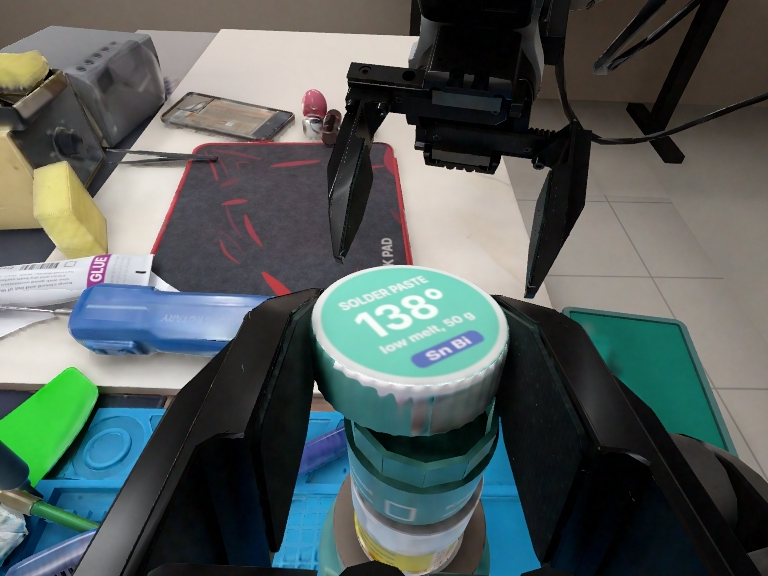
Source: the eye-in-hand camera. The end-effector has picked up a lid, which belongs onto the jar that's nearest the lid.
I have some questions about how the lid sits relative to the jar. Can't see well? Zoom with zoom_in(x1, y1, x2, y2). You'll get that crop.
zoom_in(240, 216, 600, 576)
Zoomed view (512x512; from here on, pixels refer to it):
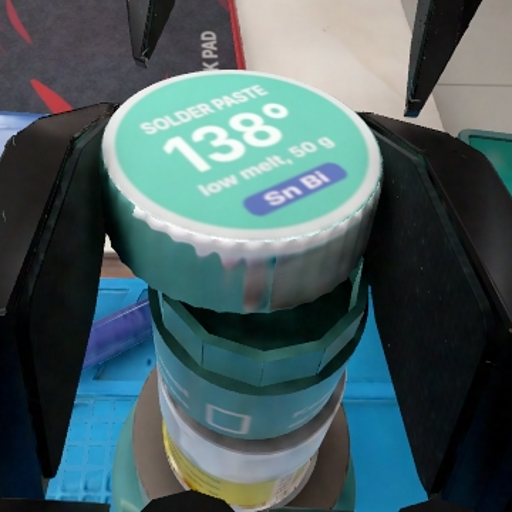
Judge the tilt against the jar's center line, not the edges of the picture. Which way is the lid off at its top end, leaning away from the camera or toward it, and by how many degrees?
Away from the camera, 12°
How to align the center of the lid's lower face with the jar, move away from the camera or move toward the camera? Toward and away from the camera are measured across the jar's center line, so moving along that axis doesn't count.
Toward
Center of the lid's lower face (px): (235, 207)
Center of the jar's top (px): (262, 252)
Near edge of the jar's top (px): (250, 360)
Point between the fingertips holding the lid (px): (235, 120)
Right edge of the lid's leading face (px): (369, 224)
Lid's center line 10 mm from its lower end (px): (240, 152)
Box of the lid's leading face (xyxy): [102, 129, 369, 315]
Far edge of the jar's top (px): (272, 167)
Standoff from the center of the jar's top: 6.6 mm
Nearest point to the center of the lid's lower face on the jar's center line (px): (266, 228)
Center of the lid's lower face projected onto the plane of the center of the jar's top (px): (233, 232)
